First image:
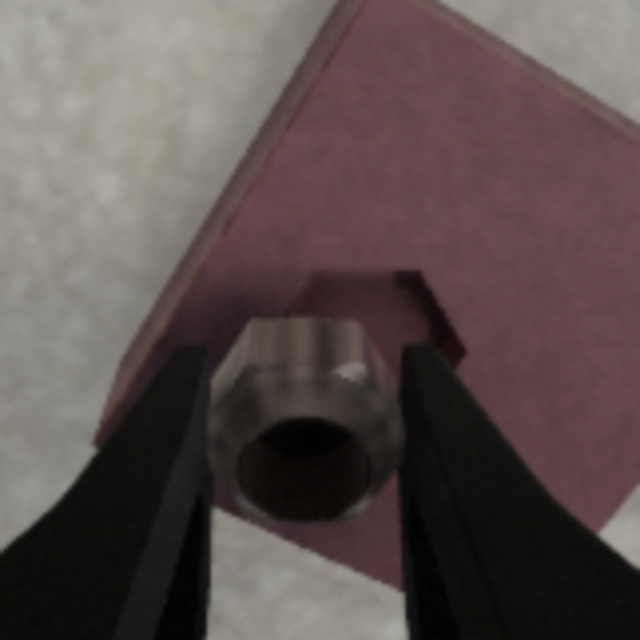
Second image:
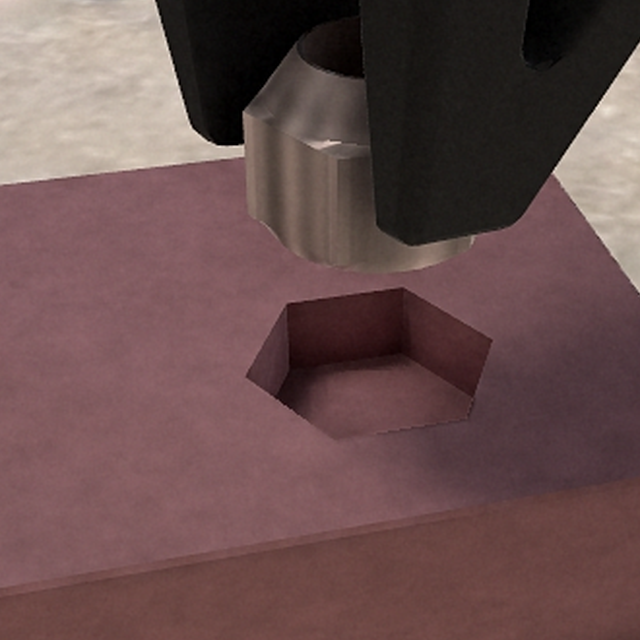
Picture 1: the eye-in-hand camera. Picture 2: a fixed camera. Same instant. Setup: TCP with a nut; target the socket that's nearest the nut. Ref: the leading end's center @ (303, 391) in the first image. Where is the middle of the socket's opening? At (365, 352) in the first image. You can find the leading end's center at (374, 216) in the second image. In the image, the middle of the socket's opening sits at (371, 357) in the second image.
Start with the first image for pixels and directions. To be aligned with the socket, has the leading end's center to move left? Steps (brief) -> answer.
Leading end at (303, 391), socket at (365, 352)
Gap along the axis ≈ 23.8 mm
Pushed straight in, it lands at (304, 301)
Its miss has a component of 58.0 px left
Scale that way ≈ 7.72 px/mm
Offset = 58.0 / 7.72 = 7.5 mm
Answer: no

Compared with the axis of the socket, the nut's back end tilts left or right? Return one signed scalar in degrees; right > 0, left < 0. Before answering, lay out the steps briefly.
Leading end at (303, 391)
10 mm back along its center line: (303, 441)
If it were straight, that would be at (303, 439)
The difference has a component of 0.5 px right
At about 9.98 px/mm, that's 0.5 / 9.98 = 0.1 mm
Its back end leans asin(0.1 / 10) = 1° that way, so its leading end points left
Answer: 1

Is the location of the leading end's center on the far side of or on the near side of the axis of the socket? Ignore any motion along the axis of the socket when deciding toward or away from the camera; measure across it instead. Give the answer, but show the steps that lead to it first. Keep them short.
The first image: leading end at (303, 391), socket at (365, 352)
The second image: leading end at (374, 216), socket at (371, 357)
Let g be the gap along the axis, d the offset away from the first image's camera, and s the offset to the right in the first image
s ≈ -7.5 mm
In the first image it looks 3.6 mm out along the axis: 0.46 g + 0.89 d + 0.05 s = 3.6
In the second image it looks 12.3 mm out along the axis: 0.8 g + 0.45 d + 0.4 s = 12.3
Solving: g = 23.4 mm, d = -7.6 mm
Answer: near side
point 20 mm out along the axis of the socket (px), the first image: (373, 431)
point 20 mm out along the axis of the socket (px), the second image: (371, 190)
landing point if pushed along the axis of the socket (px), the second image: (373, 425)
